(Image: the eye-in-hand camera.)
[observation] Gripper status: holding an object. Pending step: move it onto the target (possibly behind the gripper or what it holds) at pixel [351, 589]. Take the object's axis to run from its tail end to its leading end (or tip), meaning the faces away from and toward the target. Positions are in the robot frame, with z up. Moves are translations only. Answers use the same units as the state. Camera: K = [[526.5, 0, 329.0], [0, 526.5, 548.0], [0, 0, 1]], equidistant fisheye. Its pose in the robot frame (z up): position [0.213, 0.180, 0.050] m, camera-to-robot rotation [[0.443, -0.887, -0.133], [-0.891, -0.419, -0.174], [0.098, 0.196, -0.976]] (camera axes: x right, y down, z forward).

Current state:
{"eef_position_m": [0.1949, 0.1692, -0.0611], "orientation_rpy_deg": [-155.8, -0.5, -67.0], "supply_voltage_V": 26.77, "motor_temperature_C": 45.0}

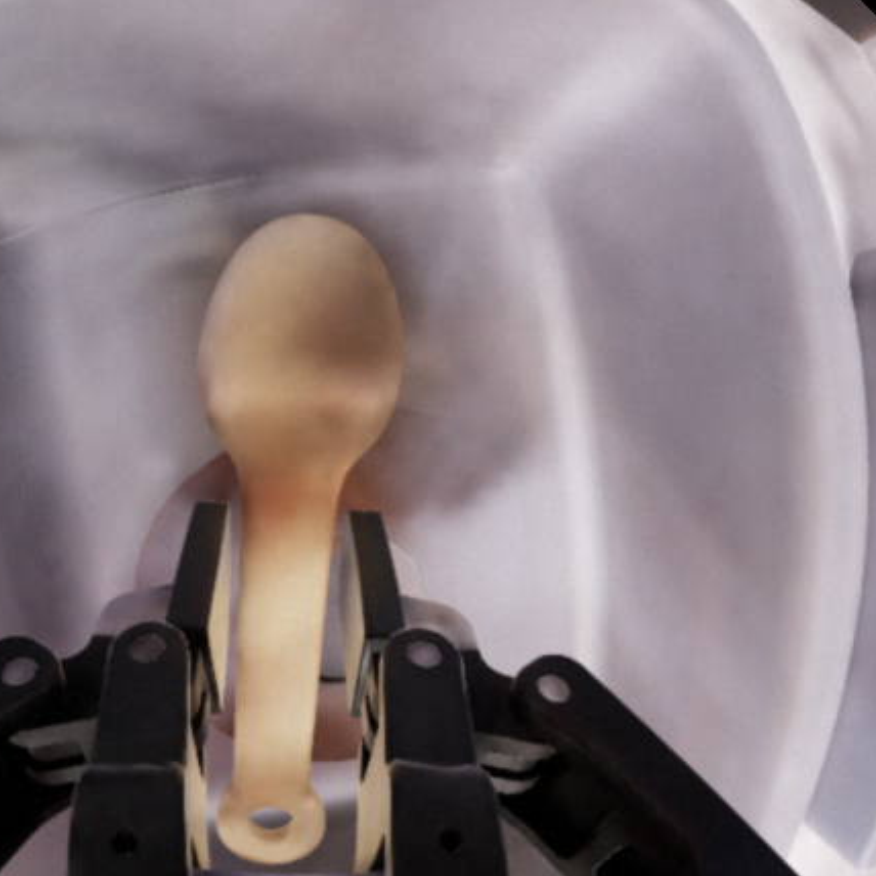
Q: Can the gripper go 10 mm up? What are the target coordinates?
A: [0.1949, 0.1692, -0.0511]

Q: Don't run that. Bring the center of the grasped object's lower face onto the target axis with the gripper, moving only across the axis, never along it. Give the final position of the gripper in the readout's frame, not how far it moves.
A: [0.1975, 0.1507, -0.0611]

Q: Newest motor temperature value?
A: 45.0 C
